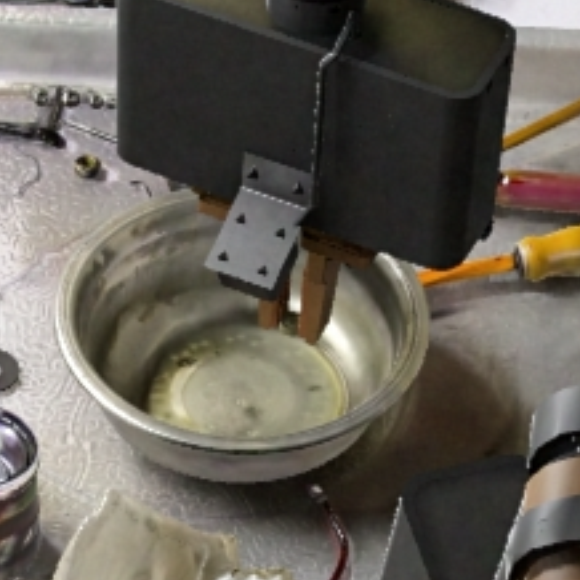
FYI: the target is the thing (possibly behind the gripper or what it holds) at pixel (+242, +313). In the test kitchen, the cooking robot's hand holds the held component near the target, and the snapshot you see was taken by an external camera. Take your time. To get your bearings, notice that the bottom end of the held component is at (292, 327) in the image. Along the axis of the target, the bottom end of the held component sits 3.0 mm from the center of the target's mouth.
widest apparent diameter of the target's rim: 344 px
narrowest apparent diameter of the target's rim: 242 px
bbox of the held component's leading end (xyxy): [279, 318, 305, 336]
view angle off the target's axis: 45°
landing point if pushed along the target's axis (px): (291, 333)
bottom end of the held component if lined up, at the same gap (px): (242, 307)
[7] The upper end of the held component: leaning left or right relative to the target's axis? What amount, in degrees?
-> Hard to tell from this view: somewhere between 30° left and 4° right. I'd look again from closer, or from another side.
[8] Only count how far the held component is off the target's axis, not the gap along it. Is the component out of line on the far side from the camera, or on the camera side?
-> On the camera side, 8.7 mm.
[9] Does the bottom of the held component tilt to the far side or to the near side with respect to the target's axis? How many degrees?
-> Hard to tell from this view: probably between 16° to the near side and 18° to the far side. I'd look again from closer, or from another side.
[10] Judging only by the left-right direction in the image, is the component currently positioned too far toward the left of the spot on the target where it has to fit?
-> No
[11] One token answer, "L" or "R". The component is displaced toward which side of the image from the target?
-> R
